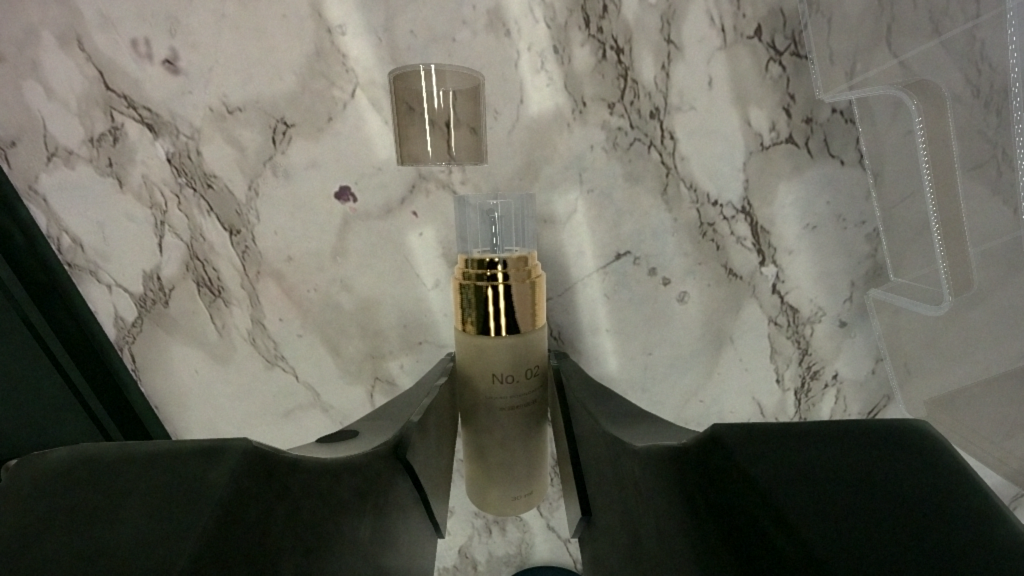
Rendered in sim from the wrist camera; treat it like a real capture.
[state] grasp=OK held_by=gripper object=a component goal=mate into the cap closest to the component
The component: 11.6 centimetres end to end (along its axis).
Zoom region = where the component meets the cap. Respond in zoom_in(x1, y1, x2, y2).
zoom_in(330, 80, 750, 500)
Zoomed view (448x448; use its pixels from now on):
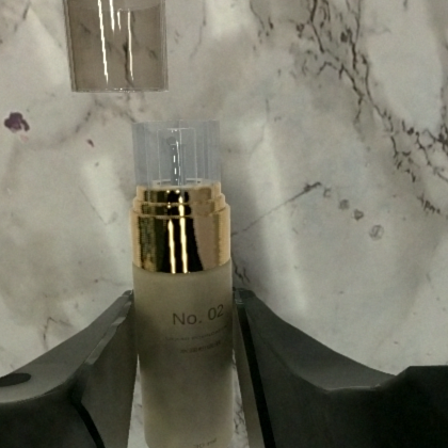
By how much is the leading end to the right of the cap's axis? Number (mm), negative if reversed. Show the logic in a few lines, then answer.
Leading end at (175, 121), cap at (120, 91)
Gap along the axis ≈ 9.5 mm
Pushed straight in, it lands at (174, 89)
Its miss has a component of 53.9 px to the right
Scale that way ≈ 3.06 px/mm
Offset = 53.9 / 3.06 = 17.6 mm
Answer: 17.6
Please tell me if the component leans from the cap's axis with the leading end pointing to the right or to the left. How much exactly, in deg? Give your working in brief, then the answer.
Leading end at (175, 121)
50 mm back along its center line: (182, 269)
If it were straight, that would be at (180, 265)
The difference has a component of 1.1 px to the right
At about 2.84 px/mm, that's 1.1 / 2.84 = 0.4 mm
Its back end leans asin(0.4 / 50) = 0° that way
Answer: 0°
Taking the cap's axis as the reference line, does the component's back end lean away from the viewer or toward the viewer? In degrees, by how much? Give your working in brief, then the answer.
If it were straight, the component would be seen about 93° from end-on
It's seen about 88° from end-on
Its back end leans 93 - 88 = 5° toward the viewer, so its leading end points away from the viewer
Answer: 5° toward
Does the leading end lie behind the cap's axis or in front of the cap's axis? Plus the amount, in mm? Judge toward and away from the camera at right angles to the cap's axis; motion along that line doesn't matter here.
Unclear from this view: probably between 31.0 mm in front and 8.0 mm in front. I'd look again from closer, or from another side.
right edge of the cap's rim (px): (165, 91)
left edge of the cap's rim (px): (74, 92)
